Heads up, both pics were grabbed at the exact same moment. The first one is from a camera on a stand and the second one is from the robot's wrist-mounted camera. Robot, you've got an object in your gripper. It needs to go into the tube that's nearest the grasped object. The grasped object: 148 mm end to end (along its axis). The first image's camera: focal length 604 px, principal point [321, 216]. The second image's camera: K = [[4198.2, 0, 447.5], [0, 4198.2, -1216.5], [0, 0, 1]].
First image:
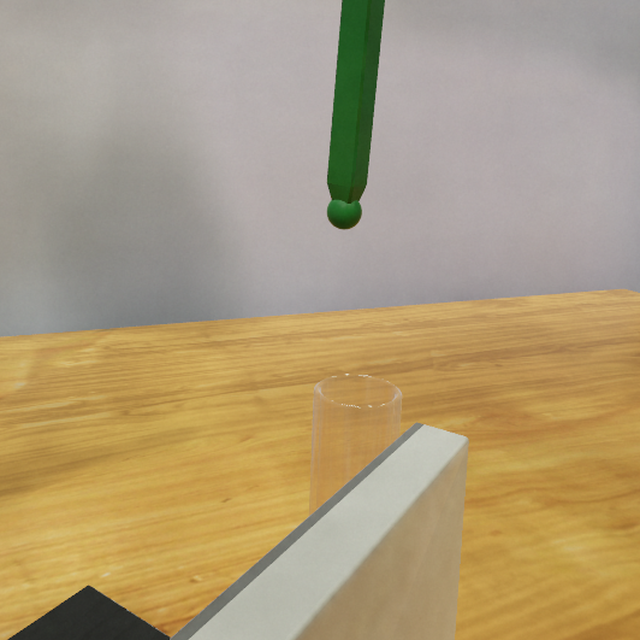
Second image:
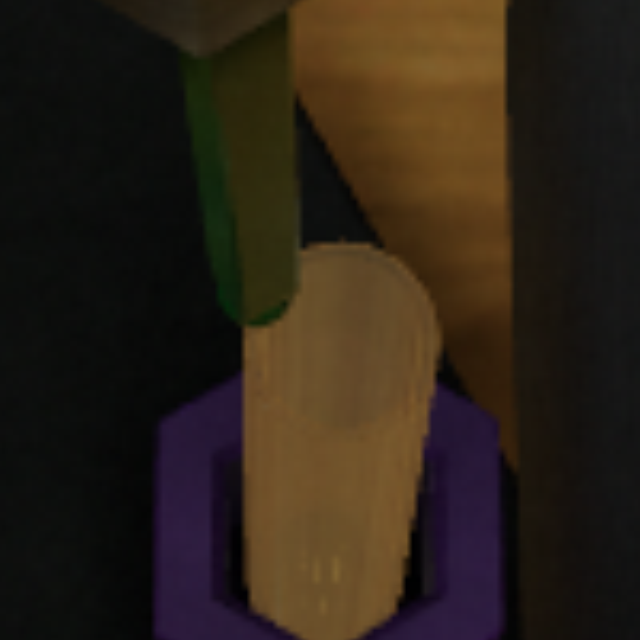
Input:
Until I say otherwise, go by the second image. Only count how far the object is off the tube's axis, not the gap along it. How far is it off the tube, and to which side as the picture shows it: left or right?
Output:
5.4 mm to the left

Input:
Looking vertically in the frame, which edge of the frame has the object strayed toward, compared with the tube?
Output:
The bottom edge

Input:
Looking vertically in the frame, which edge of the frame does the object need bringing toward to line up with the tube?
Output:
The top edge

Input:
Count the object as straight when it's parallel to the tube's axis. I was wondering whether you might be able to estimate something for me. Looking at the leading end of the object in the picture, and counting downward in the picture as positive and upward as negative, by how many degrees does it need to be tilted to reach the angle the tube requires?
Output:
+6.5°
